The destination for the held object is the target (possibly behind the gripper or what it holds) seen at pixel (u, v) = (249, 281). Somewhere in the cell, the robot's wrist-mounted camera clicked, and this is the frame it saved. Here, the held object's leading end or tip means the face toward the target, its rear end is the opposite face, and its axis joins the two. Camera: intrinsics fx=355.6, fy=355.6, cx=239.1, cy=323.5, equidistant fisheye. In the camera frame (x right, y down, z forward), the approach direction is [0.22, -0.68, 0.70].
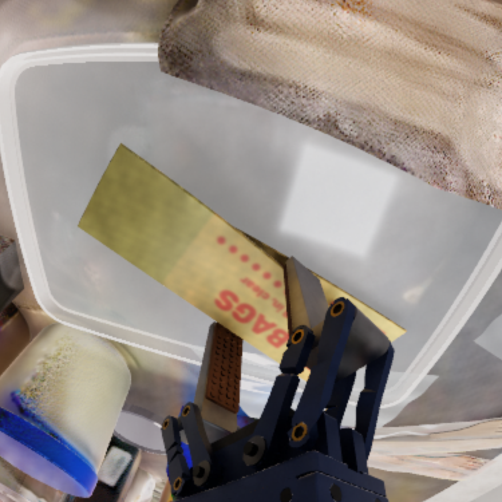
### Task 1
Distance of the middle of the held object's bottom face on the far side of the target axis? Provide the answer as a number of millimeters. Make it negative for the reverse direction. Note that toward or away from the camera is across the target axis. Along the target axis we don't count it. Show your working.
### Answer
Leading end at [245, 293], target at [249, 281]
Gap along the axis ≈ 14.1 mm
Pushed straight on, it lands at [251, 278]
Its miss has a component of 3.5 px closer to the camera
Scale that way ≈ 1.37 px/mm
Offset = 3.5 / 1.37 = 2.6 mm
Answer: -2.6
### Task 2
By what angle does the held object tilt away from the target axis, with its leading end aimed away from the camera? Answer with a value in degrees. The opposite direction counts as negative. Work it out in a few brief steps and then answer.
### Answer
Leading end at [245, 293]
10 mm back along its center line: [244, 305]
If it were straight, that would be at [241, 305]
The difference has a component of 0.9 px closer to the camera
At about 1.42 px/mm, that's 0.9 / 1.42 = 0.6 mm
Its rear end leans asin(0.6 / 10) = 3° that way, so its leading end points farther from the camera
Answer: 3
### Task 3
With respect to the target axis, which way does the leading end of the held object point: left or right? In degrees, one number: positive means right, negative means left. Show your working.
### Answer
Leading end at [245, 293]
10 mm back along its center line: [244, 305]
If it were straight, that would be at [241, 305]
The difference has a component of 2.9 px right
At about 1.92 px/mm, that's 2.9 / 1.92 = 1.5 mm
Its rear end leans asin(1.5 / 10) = 9° that way, so its leading end points left
Answer: -9
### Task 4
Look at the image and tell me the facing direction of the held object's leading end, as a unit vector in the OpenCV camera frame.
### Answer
[0.06, -0.67, 0.74]
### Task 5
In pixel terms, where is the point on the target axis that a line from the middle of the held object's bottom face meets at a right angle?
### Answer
[244, 296]
